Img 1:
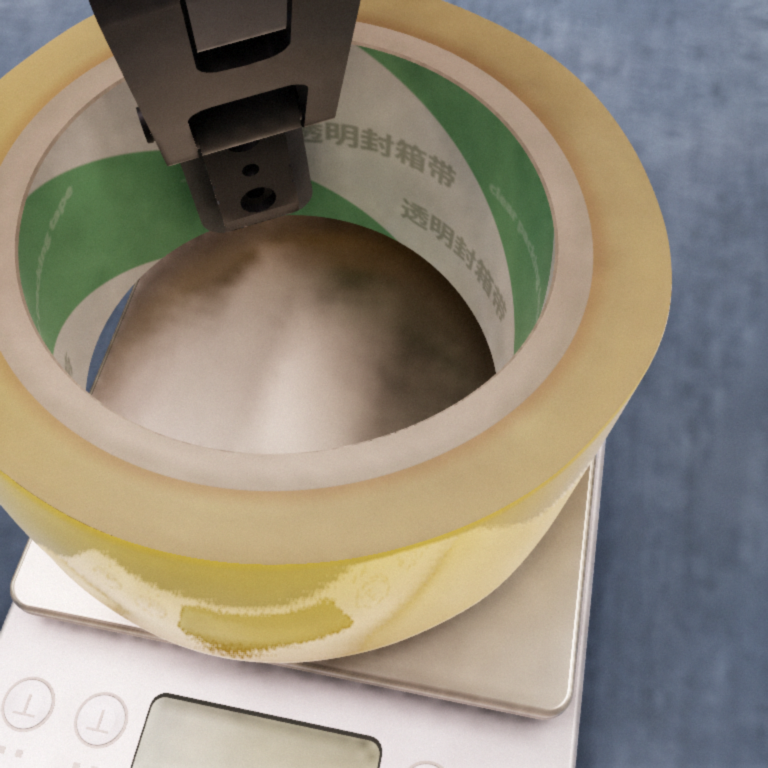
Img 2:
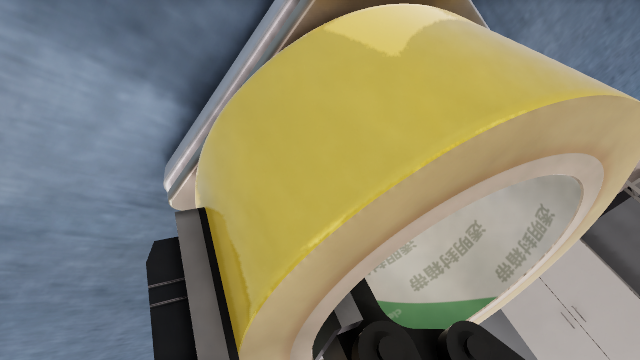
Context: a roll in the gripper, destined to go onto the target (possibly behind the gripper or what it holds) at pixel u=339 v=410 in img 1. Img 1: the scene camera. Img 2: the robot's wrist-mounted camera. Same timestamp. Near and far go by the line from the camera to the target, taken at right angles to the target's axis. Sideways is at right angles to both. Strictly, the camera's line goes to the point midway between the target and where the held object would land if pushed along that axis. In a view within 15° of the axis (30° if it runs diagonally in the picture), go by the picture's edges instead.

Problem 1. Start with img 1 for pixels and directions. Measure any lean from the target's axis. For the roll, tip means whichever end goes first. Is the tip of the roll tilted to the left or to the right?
The tip is tilted to the left.
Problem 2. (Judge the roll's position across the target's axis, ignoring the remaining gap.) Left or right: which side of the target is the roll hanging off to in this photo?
left
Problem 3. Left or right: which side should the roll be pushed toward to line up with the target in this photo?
right
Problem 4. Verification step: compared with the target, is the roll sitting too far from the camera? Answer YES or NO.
YES
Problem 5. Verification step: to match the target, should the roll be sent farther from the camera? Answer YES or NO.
NO
